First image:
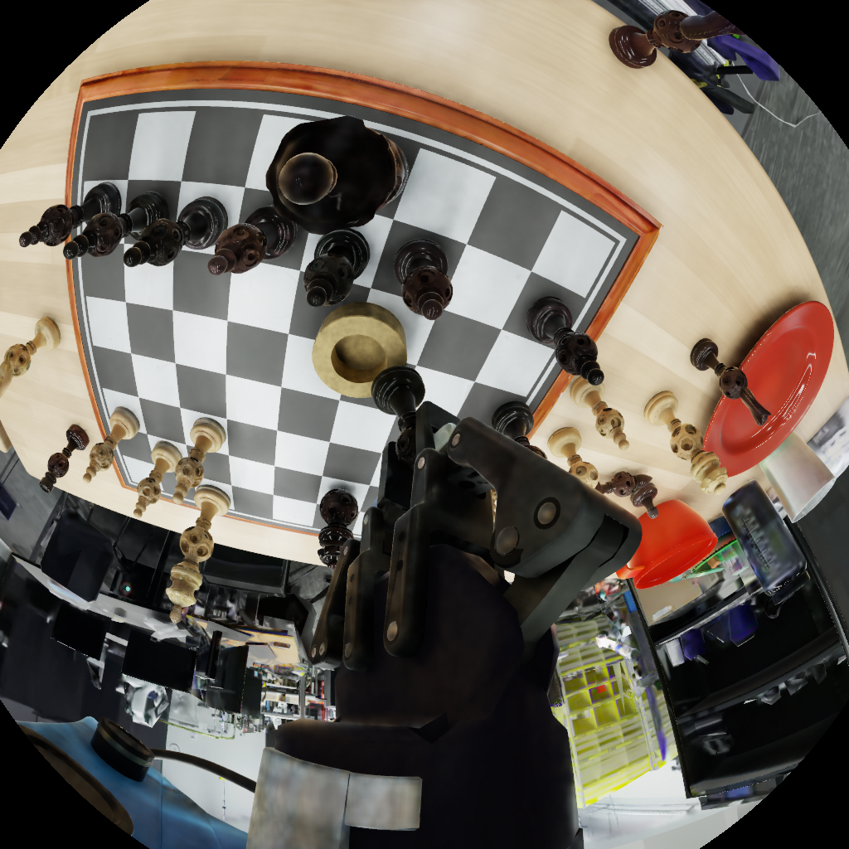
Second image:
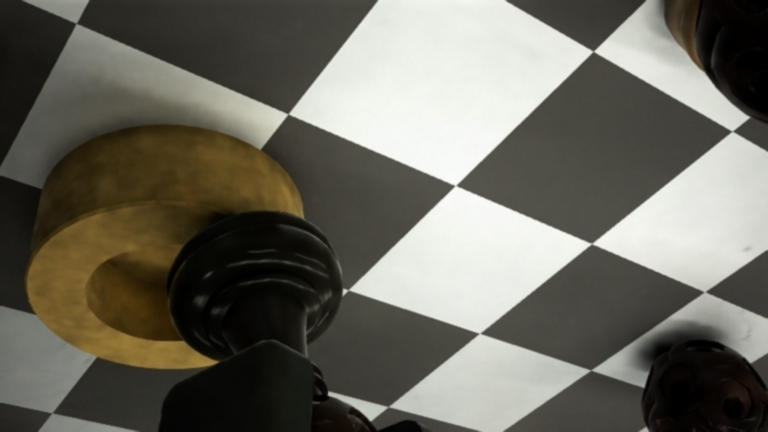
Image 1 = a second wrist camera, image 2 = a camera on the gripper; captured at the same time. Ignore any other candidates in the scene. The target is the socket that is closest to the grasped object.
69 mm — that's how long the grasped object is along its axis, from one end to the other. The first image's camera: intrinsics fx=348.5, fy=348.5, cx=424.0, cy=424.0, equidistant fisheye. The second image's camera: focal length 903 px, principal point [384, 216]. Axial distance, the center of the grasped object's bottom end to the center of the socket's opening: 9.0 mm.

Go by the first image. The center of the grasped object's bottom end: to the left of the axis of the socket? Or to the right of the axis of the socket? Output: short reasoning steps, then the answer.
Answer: Leading end at [396, 386], socket at [358, 359]
Gap along the axis ≈ 9.0 mm
Pushed straight in, it lands at [396, 377]
Its miss has a component of 38.7 px to the right
Scale that way ≈ 1.84 px/mm
Offset = 38.7 / 1.84 = 21.0 mm
Final answer: right
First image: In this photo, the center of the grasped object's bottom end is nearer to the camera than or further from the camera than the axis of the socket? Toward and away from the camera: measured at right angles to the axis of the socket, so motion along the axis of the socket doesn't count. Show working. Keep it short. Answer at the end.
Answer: The first image: leading end at [396, 386], socket at [358, 359]
The second image: leading end at [252, 275], socket at [170, 296]
Let g be the gap along the axis, d the offset away from the first image's camera, and s the offset to the right in the first image
s ≈ 21.0 mm
In the first image it looks 10.9 mm out along the axis: 0.51 g + 0.85 d - 0.09 s = 10.9
In the second image it looks -4.1 mm out along the axis: 0.8 g + 0.11 d - 0.59 s = -4.1
Solving: g = 9.0 mm, d = 9.6 mm
Final answer: further
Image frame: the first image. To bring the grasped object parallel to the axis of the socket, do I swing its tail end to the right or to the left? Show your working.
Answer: Leading end at [396, 386]
30 mm back along its center line: [412, 426]
If it were straight, that would be at [397, 423]
The difference has a component of 14.9 px to the right
At about 2.13 px/mm, that's 14.9 / 2.13 = 7.0 mm
Its tail end leans asin(7.0 / 30) = 13° that way, so its leading end points to the left
Final answer: left
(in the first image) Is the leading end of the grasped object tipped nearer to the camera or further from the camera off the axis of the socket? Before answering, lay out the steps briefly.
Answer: Leading end at [396, 386]
30 mm back along its center line: [412, 426]
If it were straight, that would be at [397, 423]
The difference has a component of 3.6 px further from the camera
At about 1.62 px/mm, that's 3.6 / 1.62 = 2.2 mm
Its tail end leans asin(2.2 / 30) = 4° that way, so its leading end points nearer to the camera
Final answer: nearer
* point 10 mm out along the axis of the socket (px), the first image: [357, 369]
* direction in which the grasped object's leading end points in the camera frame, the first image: [-0.29, -0.70, 0.65]
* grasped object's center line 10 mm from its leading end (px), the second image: [261, 314]
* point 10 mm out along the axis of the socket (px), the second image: [167, 340]
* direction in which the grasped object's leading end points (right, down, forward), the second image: [-0.26, -0.59, 0.77]
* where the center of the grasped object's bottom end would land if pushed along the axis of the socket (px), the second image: [251, 234]
